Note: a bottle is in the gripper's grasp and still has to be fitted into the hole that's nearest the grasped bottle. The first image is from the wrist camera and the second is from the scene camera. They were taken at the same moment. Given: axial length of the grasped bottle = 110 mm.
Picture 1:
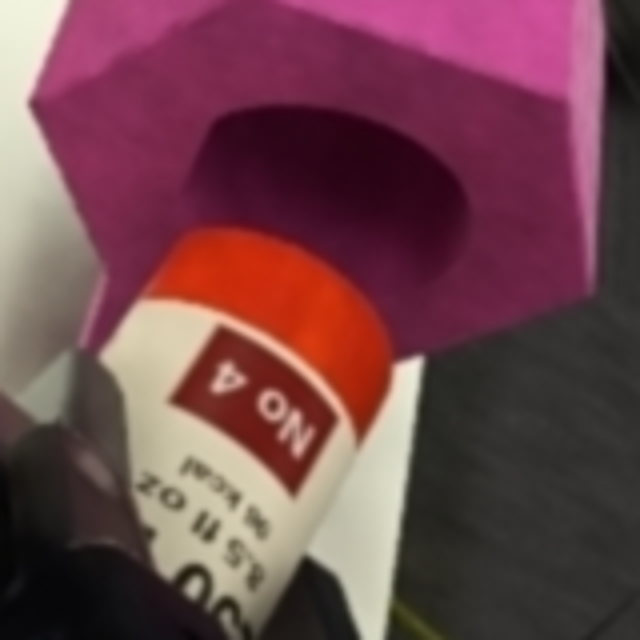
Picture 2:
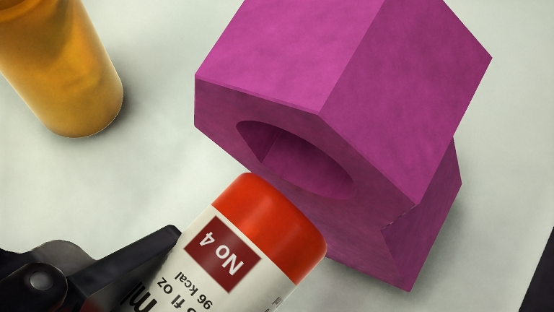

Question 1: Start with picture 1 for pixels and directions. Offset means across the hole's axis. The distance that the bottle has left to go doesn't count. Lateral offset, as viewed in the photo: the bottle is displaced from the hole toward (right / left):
Left
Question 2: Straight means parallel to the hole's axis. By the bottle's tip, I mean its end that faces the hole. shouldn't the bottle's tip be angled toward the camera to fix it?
yes
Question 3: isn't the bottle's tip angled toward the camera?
no
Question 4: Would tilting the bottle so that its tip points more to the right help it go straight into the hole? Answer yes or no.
no
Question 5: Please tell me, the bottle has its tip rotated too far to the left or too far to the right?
Too far to the right.
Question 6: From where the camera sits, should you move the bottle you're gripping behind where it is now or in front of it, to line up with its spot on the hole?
In front
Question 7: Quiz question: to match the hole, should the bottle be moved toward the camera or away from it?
Toward it
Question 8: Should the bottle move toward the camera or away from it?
toward
